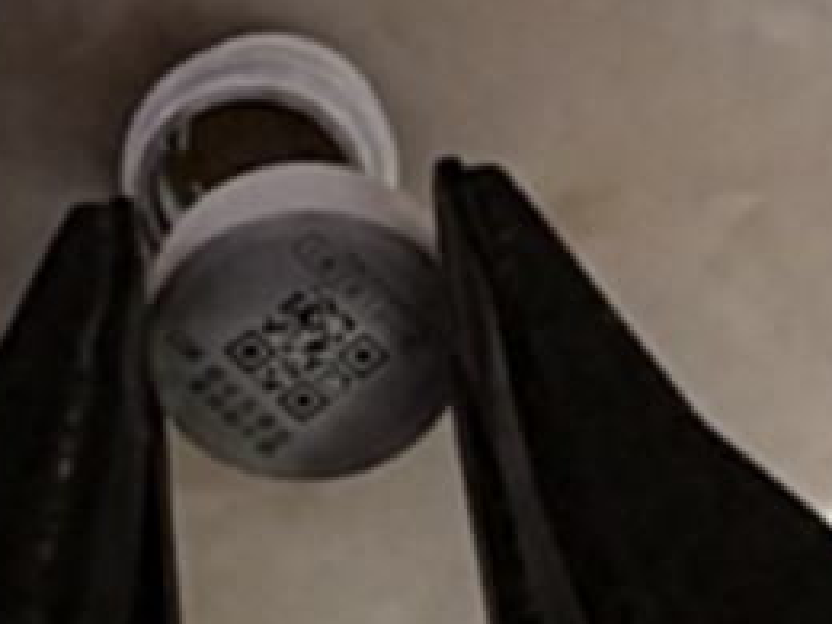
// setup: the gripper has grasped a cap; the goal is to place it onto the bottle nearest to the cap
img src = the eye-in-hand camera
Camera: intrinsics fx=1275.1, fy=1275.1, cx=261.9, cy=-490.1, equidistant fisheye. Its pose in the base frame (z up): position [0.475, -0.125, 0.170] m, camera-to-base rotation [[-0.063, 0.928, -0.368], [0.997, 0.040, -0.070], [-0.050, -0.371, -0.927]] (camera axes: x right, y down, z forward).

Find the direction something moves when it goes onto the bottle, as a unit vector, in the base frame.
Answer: [0.00, 0.00, -1.00]
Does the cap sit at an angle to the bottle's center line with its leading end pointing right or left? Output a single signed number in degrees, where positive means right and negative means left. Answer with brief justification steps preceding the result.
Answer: Leading end at (304, 300)
10 mm back along its center line: (306, 347)
If it were straight, that would be at (301, 329)
The difference has a component of 4.9 px right
At about 12.85 px/mm, that's 4.9 / 12.85 = 0.4 mm
Its tail end leans asin(0.4 / 10) = 2° that way, so its leading end points left
Final answer: -2
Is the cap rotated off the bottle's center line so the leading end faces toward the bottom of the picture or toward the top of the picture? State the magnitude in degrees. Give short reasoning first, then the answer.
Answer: Leading end at (304, 300)
10 mm back along its center line: (306, 347)
If it were straight, that would be at (301, 329)
The difference has a component of 18.5 px toward the bottom of the picture
At about 11.54 px/mm, that's 18.5 / 11.54 = 1.6 mm
Its tail end leans asin(1.6 / 10) = 9° that way, so its leading end points toward the top of the picture
Final answer: 9 deg up
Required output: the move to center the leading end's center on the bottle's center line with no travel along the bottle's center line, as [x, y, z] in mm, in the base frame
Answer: [-7.4, -5.6, 0.0]
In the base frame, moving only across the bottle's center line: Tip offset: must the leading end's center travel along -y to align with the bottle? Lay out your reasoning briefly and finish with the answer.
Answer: Move right ≈ -5.1 mm, along [-0.06, 1.00, 0.00]
Move toward the bottom of the picture ≈ -7.8 mm, along [1.00, 0.06, 0.00]
y: -5.1 × 1.0 + -7.8 × 0.06 = -5.6 mm
Final answer: Yes
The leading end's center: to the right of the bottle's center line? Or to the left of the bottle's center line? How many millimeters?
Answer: 5.1 mm right
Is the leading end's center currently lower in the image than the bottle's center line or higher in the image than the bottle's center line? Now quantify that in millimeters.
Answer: 7.8 mm lower
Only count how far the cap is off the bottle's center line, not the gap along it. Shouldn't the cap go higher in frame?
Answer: Yes
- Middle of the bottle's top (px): (250, 199)
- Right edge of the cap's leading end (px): (456, 295)
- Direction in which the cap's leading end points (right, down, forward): [0.01, 0.22, 0.98]
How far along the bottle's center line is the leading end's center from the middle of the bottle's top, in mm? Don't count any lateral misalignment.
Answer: Hard to tell from nearly end-on: probably 0 to 14 mm. A side view would settle it.
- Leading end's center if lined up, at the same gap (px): (244, 216)
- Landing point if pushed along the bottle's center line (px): (306, 278)
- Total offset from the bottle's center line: 9.3 mm
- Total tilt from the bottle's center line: 9 deg
